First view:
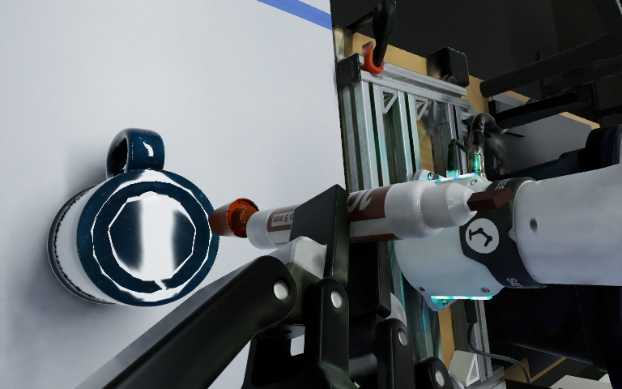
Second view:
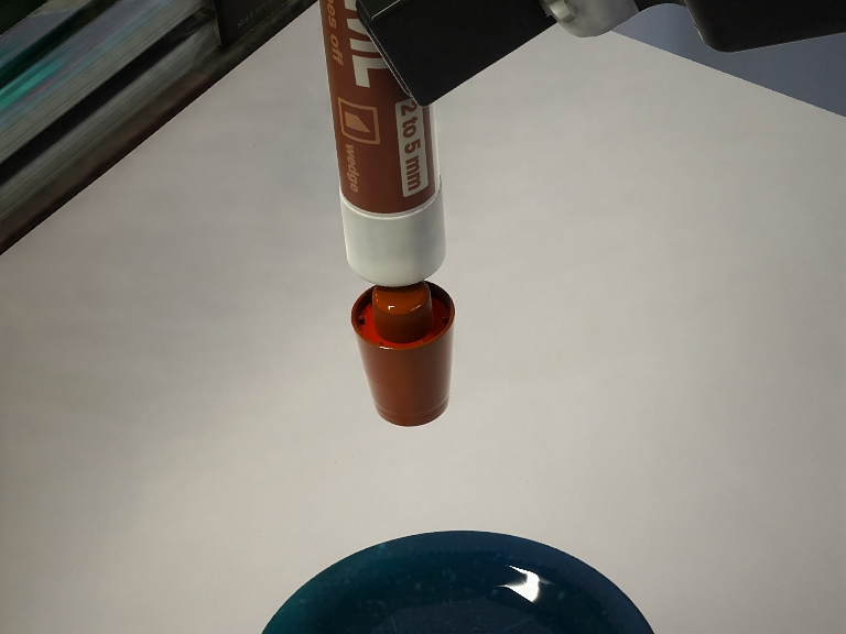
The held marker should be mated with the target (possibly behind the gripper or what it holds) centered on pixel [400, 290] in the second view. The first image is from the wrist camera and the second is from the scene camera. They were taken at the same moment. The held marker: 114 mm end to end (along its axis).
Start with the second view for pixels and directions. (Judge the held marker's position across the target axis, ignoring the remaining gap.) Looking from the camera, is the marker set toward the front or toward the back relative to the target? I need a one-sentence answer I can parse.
It is set toward the back.
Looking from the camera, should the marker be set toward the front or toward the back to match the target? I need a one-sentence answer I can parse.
It should be set toward the front.
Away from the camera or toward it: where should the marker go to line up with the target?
Toward it
